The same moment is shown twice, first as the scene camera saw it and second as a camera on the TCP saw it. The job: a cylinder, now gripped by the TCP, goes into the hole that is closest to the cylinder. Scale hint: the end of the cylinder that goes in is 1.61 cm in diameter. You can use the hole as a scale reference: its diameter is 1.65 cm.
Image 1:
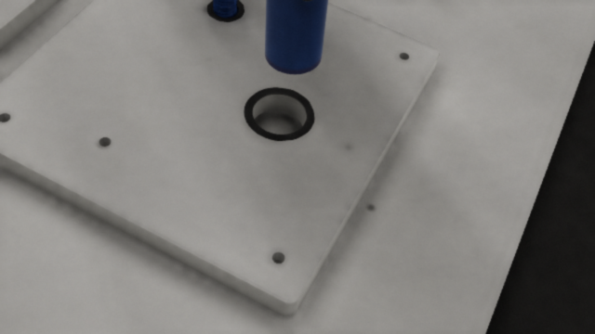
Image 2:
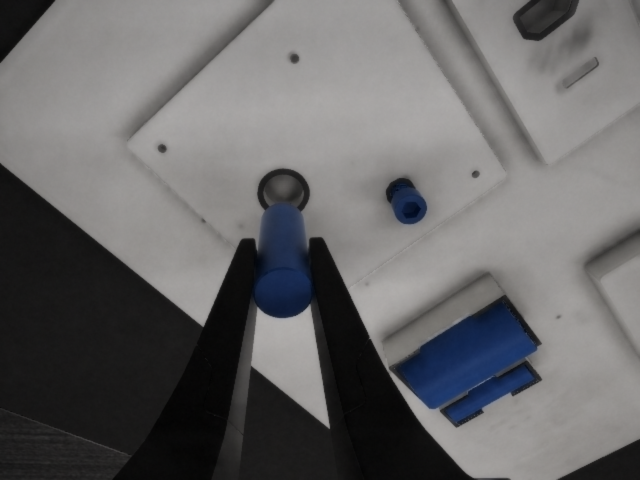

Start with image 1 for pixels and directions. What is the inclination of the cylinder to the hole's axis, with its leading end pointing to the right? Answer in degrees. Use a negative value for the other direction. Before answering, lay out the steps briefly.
Leading end at [293, 55]
10 mm back along its center line: [294, 28]
If it were straight, that would be at [297, 28]
The difference has a component of 2.3 px to the left
At about 3.72 px/mm, that's 2.3 / 3.72 = 0.6 mm
Its rear end leans asin(0.6 / 10) = 3° that way, so its leading end points to the right
=> 3
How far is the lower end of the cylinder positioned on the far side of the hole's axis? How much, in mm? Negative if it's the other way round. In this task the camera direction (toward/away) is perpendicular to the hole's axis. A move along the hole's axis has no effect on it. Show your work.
Image 1: leading end at [293, 55], hole at [279, 113]
Image 2: leading end at [282, 222], hole at [283, 193]
Let g be the gap along the axis, d the offset away from image 1's camera, and s the offset to the right in image 1
s ≈ 1.5 mm
In image 1 it looks 16.7 mm out along the axis: 0.66 g + 0.75 d = 16.7
In image 2 it looks -0.2 mm across the axis (right is positive): 0.9 d - 0.44 s = -0.2
Solving: g = 24.7 mm, d = 0.5 mm
=> 0.5
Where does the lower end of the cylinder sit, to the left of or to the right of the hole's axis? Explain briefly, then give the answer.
Leading end at [293, 55], hole at [279, 113]
Gap along the axis ≈ 24.6 mm
Pushed straight in, it lands at [284, 112]
Its miss has a component of 4.7 px to the right
Scale that way ≈ 3.26 px/mm
Offset = 4.7 / 3.26 = 1.4 mm
=> Right
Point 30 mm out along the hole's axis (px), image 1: [289, 41]
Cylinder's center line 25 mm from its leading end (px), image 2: [283, 252]
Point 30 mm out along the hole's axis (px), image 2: [282, 225]
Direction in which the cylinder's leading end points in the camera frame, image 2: [-0.09, -0.41, 0.91]
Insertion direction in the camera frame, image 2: [-0.06, -0.47, 0.88]
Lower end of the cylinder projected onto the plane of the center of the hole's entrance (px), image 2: [283, 197]
